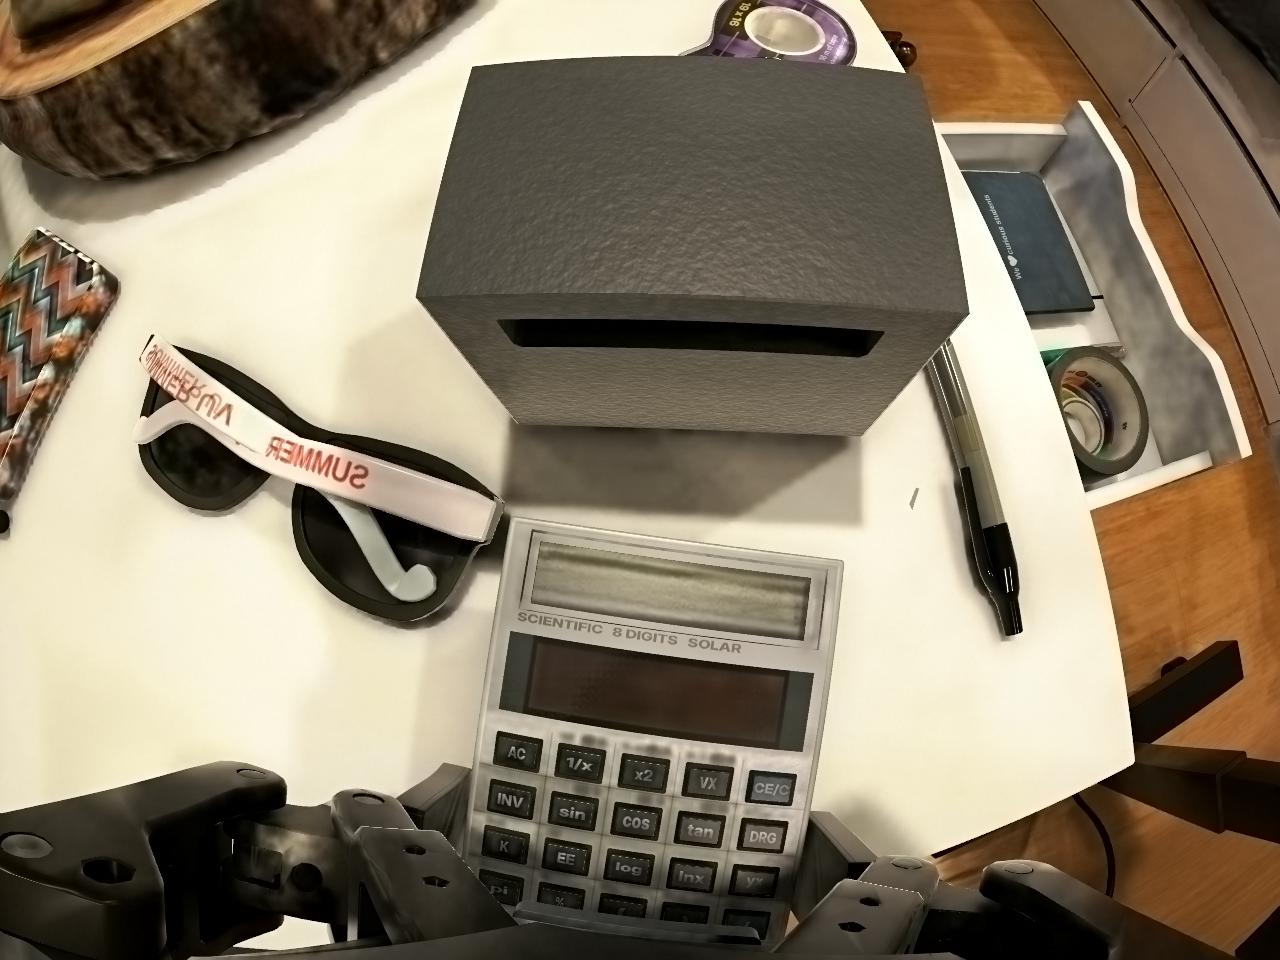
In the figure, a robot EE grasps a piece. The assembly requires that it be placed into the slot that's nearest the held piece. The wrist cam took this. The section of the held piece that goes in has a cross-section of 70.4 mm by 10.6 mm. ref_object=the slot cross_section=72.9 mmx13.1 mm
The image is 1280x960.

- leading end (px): (677, 541)
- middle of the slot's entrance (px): (690, 335)
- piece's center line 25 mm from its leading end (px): (660, 659)
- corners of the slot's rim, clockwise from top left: (496, 319), (885, 331), (868, 358), (512, 346)
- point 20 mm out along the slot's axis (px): (686, 436)
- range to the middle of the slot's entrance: 12.8 cm
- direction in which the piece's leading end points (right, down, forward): [0.14, -0.97, 0.22]
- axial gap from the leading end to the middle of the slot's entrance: 36.4 mm
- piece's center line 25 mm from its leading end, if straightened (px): (671, 660)
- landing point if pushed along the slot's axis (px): (683, 379)
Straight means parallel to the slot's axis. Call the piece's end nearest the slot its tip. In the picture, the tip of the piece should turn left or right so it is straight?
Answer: left
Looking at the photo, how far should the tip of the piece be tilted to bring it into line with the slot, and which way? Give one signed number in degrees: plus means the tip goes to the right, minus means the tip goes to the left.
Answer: -5.2°
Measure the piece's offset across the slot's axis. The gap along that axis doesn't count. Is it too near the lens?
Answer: No
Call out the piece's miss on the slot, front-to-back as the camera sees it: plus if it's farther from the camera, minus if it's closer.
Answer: +23.6 mm
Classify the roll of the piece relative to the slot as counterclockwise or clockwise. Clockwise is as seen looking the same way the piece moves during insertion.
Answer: clockwise
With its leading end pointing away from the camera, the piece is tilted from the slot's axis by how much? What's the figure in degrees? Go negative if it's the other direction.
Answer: 0.8
